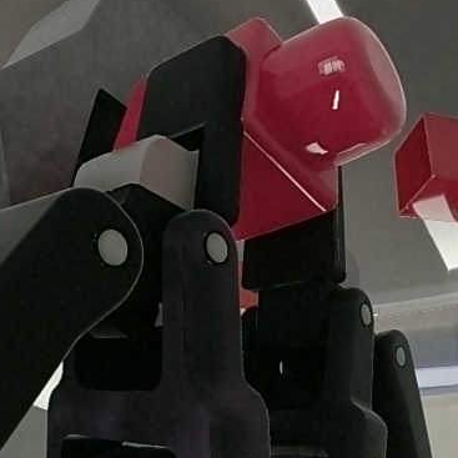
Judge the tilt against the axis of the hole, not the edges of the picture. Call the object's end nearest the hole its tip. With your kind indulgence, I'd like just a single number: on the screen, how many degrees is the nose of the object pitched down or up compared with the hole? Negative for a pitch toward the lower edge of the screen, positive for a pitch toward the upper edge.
-2°
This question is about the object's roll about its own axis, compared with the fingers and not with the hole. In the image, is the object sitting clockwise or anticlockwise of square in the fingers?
clockwise
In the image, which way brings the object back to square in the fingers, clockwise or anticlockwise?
anticlockwise
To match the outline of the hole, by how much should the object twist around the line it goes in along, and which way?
Anticlockwise, 7°.
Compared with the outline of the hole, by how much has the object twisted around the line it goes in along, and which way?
Clockwise, 7°.
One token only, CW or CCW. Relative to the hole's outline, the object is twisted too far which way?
CW
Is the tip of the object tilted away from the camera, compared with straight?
No
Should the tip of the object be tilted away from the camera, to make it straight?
Yes
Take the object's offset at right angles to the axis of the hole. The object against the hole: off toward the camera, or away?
toward the camera
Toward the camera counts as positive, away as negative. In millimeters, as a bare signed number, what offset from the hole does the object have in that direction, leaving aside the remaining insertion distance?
4.9
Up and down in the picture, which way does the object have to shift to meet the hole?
Up
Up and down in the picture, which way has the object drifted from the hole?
Down
